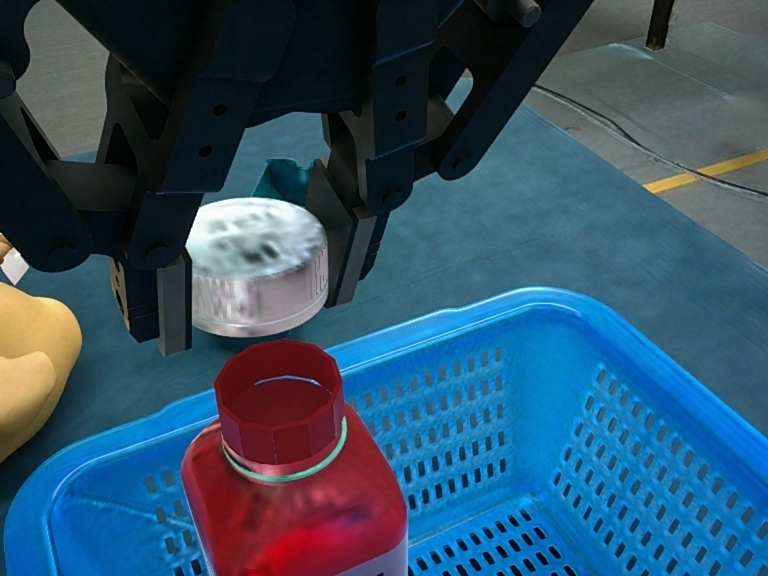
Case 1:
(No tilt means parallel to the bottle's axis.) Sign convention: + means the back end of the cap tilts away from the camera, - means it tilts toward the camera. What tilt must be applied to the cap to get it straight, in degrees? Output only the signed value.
-2
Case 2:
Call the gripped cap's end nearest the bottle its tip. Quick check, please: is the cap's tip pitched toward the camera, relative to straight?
Yes
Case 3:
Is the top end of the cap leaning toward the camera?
No
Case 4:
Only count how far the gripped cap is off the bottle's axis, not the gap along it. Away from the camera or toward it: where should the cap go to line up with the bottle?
Toward it
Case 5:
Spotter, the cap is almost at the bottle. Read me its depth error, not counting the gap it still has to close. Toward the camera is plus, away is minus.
-12.0 mm
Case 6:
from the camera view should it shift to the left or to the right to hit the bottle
to the right
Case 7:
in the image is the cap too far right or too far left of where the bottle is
too far left
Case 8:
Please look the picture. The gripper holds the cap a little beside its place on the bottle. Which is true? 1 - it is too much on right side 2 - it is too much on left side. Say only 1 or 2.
2
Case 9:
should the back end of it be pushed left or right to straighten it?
left
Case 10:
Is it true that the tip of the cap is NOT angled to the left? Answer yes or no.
no
